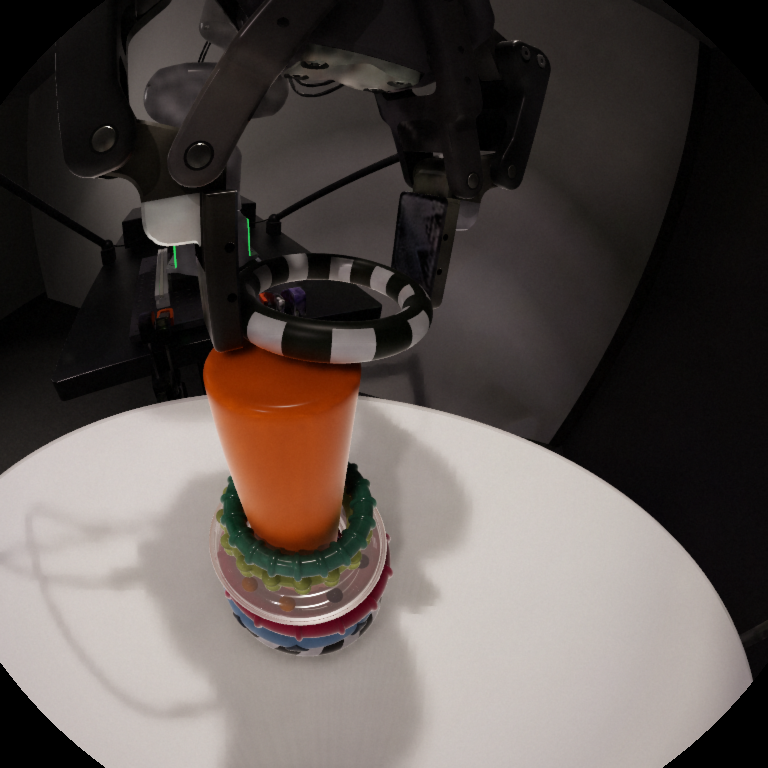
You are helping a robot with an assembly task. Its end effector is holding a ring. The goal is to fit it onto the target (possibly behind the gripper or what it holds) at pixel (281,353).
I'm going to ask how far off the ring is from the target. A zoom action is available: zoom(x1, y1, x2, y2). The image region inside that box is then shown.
zoom(110, 110, 520, 520)
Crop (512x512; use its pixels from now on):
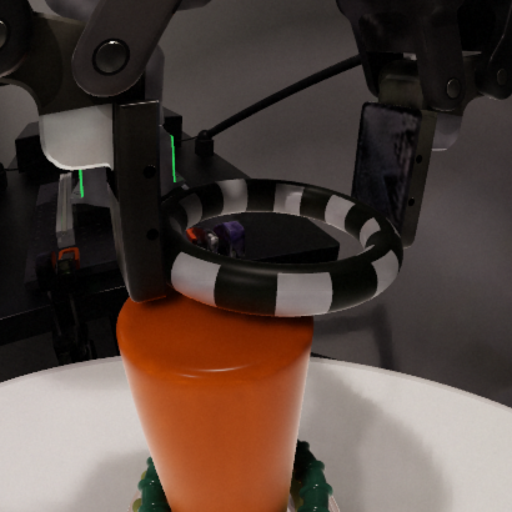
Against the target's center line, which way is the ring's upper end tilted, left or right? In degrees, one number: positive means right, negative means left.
1
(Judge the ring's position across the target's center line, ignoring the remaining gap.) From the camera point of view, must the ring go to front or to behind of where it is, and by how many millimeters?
To front, 19.9 mm
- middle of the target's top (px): [214, 304]
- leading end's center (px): [272, 250]
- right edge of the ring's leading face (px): [387, 257]
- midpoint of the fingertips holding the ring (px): [271, 271]
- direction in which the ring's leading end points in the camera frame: [-0.17, 0.77, 0.61]
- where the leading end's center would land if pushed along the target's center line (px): [271, 259]
